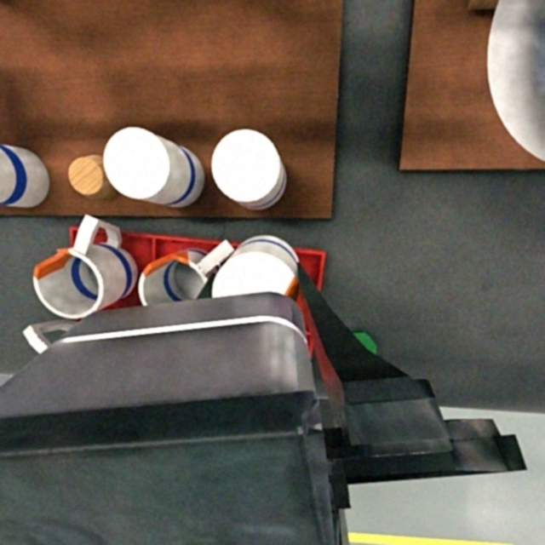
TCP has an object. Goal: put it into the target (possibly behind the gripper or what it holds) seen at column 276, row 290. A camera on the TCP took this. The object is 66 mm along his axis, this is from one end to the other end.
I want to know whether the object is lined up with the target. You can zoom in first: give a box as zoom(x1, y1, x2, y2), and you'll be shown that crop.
zoom(120, 140, 380, 400)
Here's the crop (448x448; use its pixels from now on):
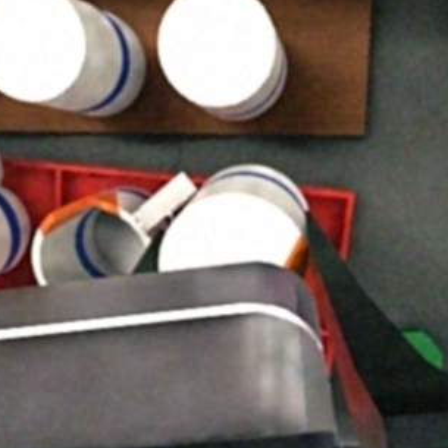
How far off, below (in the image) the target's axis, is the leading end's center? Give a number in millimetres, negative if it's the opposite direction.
-28.9
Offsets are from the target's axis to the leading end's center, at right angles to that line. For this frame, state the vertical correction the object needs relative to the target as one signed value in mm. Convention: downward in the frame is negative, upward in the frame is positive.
-28.9 mm
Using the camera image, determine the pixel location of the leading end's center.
(249, 225)
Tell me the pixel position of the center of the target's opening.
(269, 259)
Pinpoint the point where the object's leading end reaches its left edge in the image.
(189, 225)
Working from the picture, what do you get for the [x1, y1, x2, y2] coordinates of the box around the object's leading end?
[189, 165, 309, 283]
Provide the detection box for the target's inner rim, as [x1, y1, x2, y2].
[196, 183, 348, 331]
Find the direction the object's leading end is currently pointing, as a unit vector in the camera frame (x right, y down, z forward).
[0.04, -0.20, 0.98]
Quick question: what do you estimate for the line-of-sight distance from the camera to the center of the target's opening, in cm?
25.8 cm
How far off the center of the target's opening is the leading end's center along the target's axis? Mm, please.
Unclear at this size: about 39 to 66 mm. A closer look would settle it.
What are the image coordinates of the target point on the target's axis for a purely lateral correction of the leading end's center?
(265, 289)
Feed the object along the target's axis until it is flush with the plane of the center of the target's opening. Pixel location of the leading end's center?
(256, 207)
